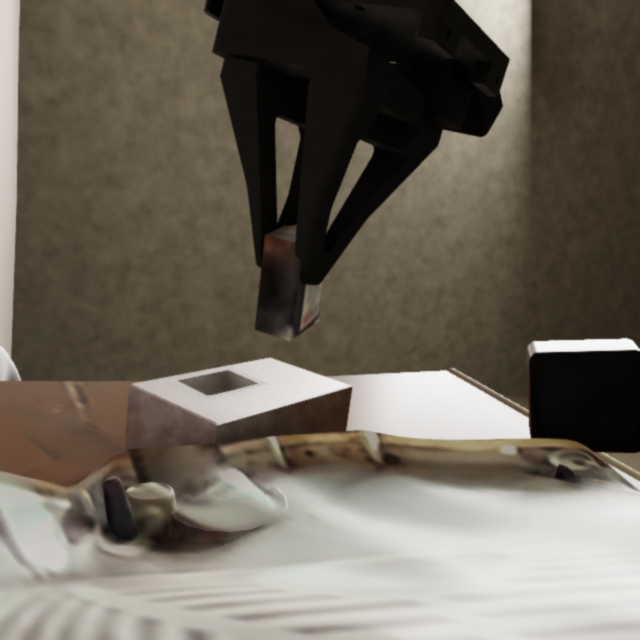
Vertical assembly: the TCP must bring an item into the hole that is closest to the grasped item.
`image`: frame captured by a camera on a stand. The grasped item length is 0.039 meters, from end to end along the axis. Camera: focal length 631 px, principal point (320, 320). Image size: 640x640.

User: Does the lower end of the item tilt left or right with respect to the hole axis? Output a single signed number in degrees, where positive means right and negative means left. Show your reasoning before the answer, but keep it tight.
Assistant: Lower end at (287, 324)
30 mm back along its center line: (291, 256)
If it were straight, that would be at (296, 253)
The difference has a component of 5.0 px left
At about 2.46 px/mm, that's 5.0 / 2.46 = 2.0 mm
Its rear end leans asin(2.0 / 30) = 4° that way, so its lower end points right
Final answer: 4
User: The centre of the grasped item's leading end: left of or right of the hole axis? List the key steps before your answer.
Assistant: Lower end at (287, 324), hole at (219, 382)
Gap along the axis ≈ 28.9 mm
Pushed straight in, it lands at (279, 390)
Its miss has a component of 61.3 px right
Scale that way ≈ 2.34 px/mm
Offset = 61.3 / 2.34 = 26.2 mm
Final answer: right
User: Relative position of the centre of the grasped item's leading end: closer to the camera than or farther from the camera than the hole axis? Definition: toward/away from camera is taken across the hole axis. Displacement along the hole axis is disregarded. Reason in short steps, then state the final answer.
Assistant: Lower end at (287, 324), hole at (219, 382)
Gap along the axis ≈ 28.9 mm
Pushed straight in, it lands at (279, 390)
Its miss has a component of 1.8 px closer to the camera
Scale that way ≈ 0.72 px/mm
Offset = 1.8 / 0.72 = 2.5 mm
Final answer: closer
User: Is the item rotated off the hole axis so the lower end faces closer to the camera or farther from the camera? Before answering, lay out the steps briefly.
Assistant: If it were straight, the item would be seen about 78° from end-on
It's seen about 67° from end-on
Its rear end leans 78 - 67 = 11° closer to the camera, so its lower end points farther from the camera
Final answer: farther
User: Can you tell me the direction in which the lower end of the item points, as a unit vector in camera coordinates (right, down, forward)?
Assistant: [-0.07, 0.92, 0.39]
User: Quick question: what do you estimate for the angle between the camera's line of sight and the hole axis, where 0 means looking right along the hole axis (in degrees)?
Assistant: 72°
